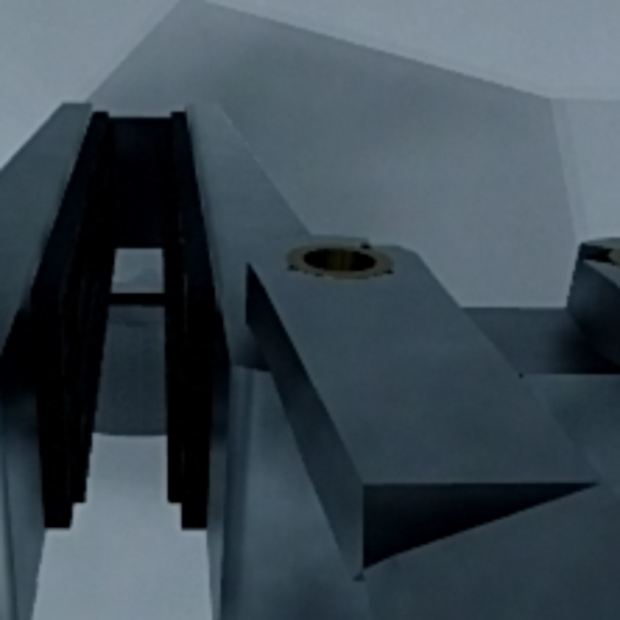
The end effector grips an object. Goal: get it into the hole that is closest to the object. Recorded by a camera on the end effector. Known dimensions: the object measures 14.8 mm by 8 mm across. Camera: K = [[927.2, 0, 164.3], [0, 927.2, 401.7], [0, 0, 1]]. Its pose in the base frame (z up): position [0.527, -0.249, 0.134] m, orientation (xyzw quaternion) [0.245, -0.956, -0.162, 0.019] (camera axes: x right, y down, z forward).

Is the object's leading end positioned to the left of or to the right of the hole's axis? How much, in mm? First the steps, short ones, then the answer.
Leading end at (140, 248), hole at (140, 299)
Gap along the axis ≈ 7.1 mm
Pushed straight in, it lands at (141, 294)
Its miss has a component of 0.5 px to the right
Scale that way ≈ 6.59 px/mm
Offset = 0.5 / 6.59 = 0.1 mm
Answer: 0.1 mm right

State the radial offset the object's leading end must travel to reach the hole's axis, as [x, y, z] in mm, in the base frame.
[-0.1, -0.1, 3.3]

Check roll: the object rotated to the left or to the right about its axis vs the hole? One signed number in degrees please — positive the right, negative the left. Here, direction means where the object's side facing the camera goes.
2

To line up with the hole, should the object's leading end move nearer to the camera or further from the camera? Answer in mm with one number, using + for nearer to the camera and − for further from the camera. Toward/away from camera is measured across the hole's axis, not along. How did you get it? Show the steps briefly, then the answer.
Leading end at (140, 248), hole at (140, 299)
Gap along the axis ≈ 7.1 mm
Pushed straight in, it lands at (141, 294)
Its miss has a component of 4.7 px further from the camera
Scale that way ≈ 1.39 px/mm
Offset = 4.7 / 1.39 = 3.4 mm
Answer: 3.4

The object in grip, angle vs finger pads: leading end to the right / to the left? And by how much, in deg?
0°

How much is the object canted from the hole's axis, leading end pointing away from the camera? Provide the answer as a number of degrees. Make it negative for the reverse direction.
-11

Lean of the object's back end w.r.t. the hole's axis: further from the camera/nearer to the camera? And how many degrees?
11° further

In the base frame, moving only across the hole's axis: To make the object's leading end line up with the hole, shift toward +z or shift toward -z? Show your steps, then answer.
Move to the right ≈ -0.1 mm, along [-0.88, -0.48, -0.07]
Move further from the camera ≈ -3.3 mm, along [0.06, 0.03, -1.00]
z: -0.1 × -0.07 + -3.3 × -1.0 = 3.3 mm
Answer: +z

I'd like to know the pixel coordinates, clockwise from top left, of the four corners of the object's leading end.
(90, 247), (189, 247), (188, 249), (94, 248)

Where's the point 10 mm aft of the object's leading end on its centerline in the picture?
(140, 180)

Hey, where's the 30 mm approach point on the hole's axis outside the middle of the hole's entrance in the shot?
(138, 88)

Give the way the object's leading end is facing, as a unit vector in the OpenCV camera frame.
[0.00, 0.99, 0.14]
